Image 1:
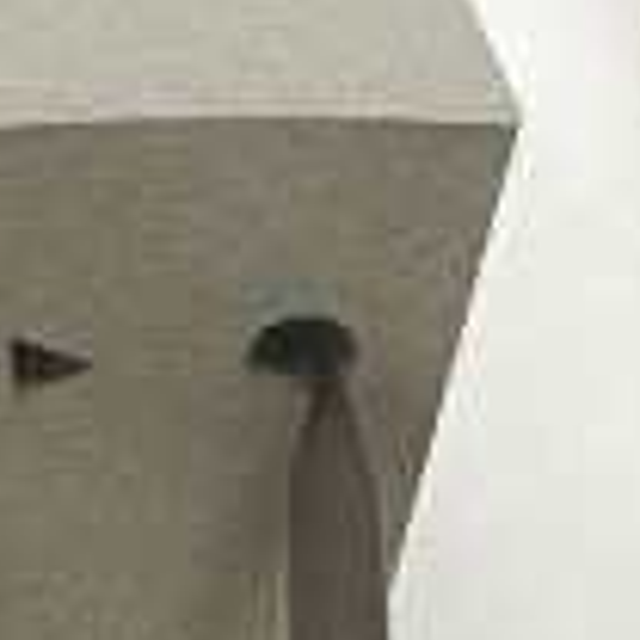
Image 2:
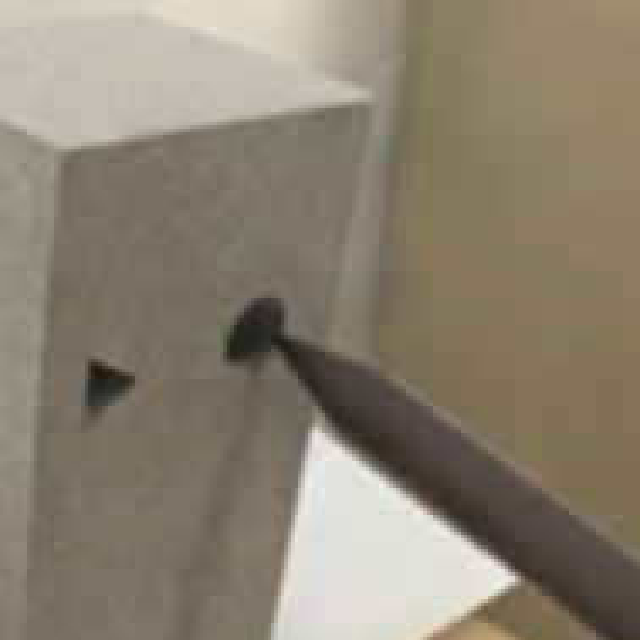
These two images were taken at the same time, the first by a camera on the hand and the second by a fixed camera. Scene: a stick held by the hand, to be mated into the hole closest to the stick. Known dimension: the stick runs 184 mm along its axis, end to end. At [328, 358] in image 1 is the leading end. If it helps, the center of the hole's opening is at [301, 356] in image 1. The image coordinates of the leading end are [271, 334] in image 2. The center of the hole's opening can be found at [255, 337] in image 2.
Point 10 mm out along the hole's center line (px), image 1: [318, 440]
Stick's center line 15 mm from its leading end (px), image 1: [332, 497]
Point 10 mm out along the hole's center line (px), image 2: [326, 374]
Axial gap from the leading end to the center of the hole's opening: 0.2 mm
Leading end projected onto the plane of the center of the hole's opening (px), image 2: [270, 333]
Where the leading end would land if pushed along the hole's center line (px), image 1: [328, 357]
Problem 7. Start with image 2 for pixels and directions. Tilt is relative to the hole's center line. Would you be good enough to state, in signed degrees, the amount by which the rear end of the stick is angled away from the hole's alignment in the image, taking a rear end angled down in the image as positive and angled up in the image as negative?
+8°
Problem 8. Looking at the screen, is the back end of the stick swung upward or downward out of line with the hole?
downward
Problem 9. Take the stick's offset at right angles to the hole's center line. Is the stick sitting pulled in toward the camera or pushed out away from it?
Pushed out away from the camera, 2.1 mm.
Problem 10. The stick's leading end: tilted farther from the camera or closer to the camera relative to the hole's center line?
Farther
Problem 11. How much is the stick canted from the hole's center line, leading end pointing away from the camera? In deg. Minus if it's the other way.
4
